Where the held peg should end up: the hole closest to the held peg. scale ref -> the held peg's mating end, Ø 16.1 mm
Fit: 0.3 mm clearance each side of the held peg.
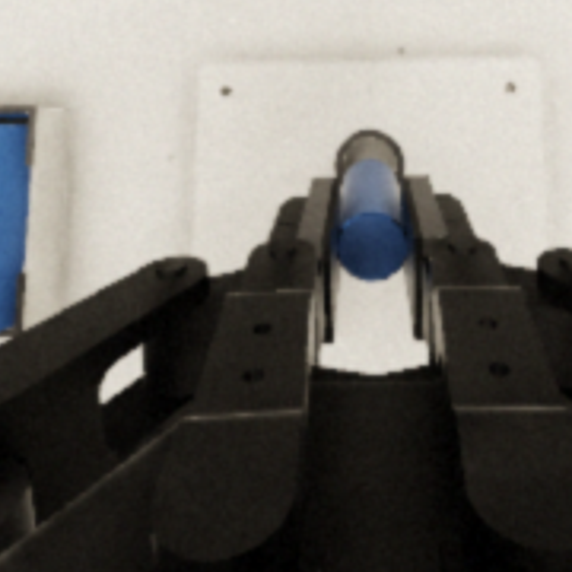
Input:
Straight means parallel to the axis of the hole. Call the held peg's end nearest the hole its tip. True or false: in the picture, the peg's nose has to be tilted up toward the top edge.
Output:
False
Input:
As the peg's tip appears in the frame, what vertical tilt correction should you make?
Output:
Tip tilted down
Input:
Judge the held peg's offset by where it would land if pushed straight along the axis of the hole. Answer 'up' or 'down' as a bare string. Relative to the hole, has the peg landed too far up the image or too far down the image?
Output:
down
